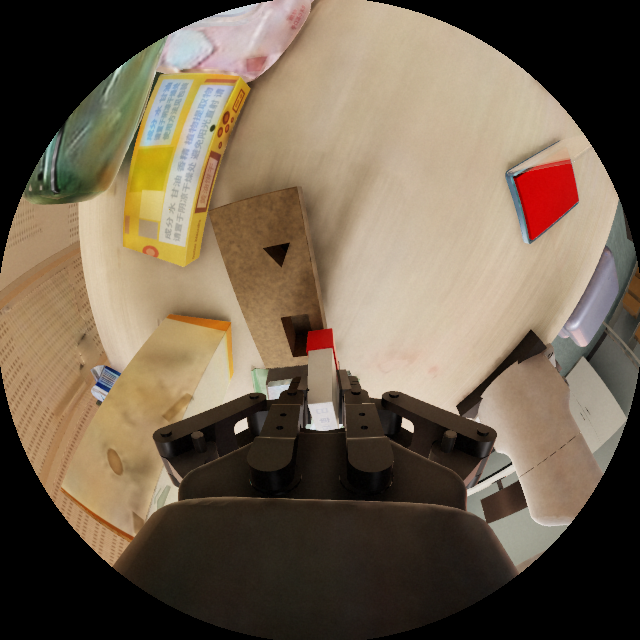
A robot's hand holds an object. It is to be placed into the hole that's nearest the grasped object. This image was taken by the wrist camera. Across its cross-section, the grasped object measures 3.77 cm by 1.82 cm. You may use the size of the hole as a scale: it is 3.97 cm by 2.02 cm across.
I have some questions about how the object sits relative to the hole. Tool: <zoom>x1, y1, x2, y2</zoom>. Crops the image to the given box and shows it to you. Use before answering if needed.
<zoom>240, 280, 420, 460</zoom>
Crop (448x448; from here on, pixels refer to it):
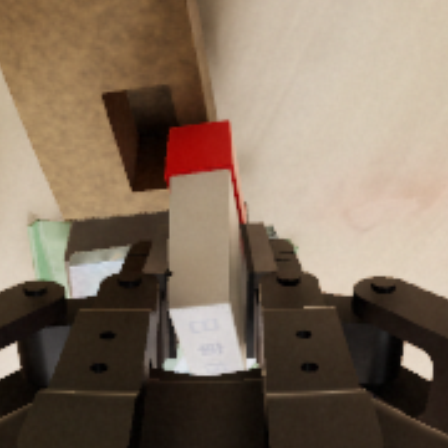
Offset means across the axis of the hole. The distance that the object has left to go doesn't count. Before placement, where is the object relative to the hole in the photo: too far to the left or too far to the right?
It's too far to the right.
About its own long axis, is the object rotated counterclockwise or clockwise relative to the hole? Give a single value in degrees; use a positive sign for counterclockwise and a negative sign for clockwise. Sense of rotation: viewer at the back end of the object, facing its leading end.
1
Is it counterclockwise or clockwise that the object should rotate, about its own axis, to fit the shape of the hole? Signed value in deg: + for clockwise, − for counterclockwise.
1
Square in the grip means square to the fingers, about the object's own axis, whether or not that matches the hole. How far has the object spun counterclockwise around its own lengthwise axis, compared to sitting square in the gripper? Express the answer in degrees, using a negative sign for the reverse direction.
8
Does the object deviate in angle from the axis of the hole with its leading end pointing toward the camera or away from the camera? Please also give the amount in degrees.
4 degrees away
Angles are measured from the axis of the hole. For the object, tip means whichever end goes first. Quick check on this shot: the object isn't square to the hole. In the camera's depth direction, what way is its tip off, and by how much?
Away from the camera, 4°
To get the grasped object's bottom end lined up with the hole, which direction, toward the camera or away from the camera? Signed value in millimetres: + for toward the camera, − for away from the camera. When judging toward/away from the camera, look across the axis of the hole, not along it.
8.5
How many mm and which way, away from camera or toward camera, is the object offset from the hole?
8.5 mm away from the camera.
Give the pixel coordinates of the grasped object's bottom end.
[209, 173]
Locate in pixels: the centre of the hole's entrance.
[148, 142]
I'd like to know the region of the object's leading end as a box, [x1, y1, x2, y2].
[168, 119, 246, 221]
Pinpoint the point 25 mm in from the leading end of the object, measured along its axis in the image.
[210, 229]
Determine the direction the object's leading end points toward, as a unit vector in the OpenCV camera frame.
[0.01, -0.50, 0.86]
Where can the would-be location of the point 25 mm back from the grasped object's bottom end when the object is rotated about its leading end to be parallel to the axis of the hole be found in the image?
[211, 234]
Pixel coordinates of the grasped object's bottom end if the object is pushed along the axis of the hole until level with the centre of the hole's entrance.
[209, 165]
